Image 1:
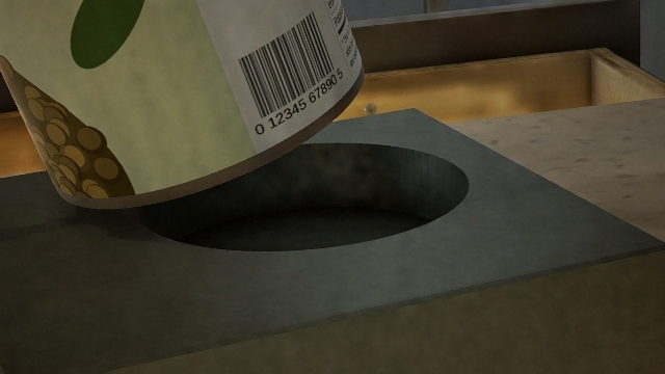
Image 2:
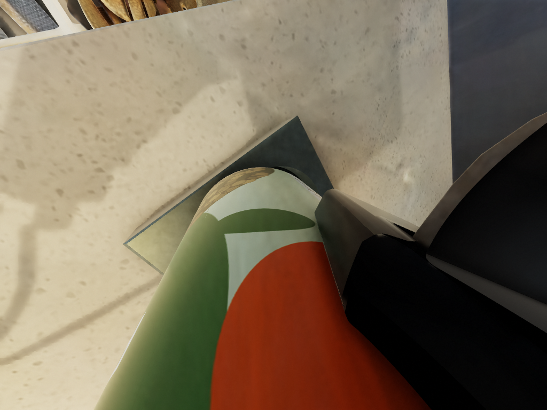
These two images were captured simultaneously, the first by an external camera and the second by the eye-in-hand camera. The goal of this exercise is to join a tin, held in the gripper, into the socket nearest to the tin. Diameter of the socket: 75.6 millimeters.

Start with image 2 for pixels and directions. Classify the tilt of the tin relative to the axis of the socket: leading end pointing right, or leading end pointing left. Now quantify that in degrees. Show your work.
Leading end at (260, 227)
50 mm back along its center line: (275, 292)
If it were straight, that would be at (306, 268)
The difference has a component of 28.5 px left
At about 2.46 px/mm, that's 28.5 / 2.46 = 11.6 mm
Its rear end leans asin(11.6 / 50) = 13° that way, so its leading end points right
Answer: 13 degrees right
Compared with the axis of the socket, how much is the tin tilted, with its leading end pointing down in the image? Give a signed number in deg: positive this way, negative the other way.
-9
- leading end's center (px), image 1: (210, 125)
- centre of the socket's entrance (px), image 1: (301, 191)
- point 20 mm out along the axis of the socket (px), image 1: (295, 106)
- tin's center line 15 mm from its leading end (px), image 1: (185, 66)
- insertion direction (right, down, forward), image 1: [0.07, 0.95, 0.31]
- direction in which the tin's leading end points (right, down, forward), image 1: [0.33, 0.86, 0.39]
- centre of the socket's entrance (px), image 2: (280, 218)
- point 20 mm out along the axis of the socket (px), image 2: (293, 226)
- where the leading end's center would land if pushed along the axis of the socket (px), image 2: (253, 220)
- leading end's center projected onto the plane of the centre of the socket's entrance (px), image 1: (216, 188)
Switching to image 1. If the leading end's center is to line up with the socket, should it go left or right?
right
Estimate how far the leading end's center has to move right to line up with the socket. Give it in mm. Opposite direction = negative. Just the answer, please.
+19.4
